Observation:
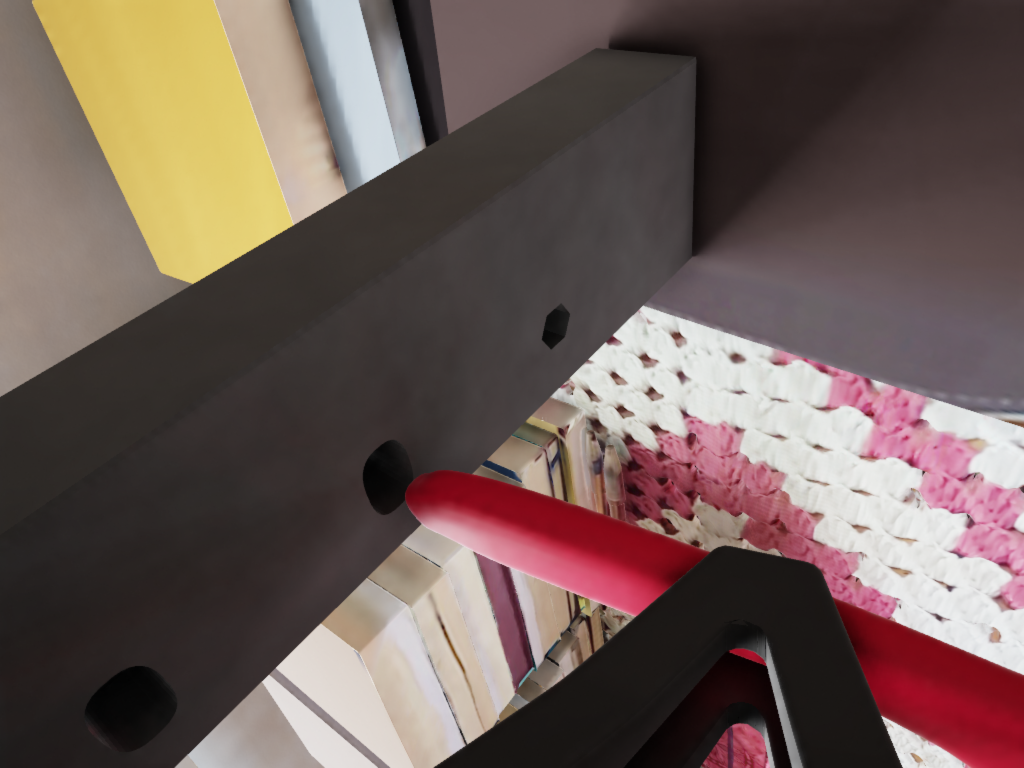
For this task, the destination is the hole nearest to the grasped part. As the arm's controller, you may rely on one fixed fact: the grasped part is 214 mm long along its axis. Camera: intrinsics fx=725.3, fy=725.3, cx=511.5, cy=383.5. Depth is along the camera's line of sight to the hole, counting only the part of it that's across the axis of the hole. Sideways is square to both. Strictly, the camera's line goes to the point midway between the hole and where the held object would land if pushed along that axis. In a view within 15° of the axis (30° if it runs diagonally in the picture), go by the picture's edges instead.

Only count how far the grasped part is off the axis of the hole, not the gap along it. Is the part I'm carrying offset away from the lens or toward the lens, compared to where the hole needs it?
It's offset away from the lens.

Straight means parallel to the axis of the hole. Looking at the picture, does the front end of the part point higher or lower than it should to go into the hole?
lower

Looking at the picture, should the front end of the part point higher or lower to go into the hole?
higher
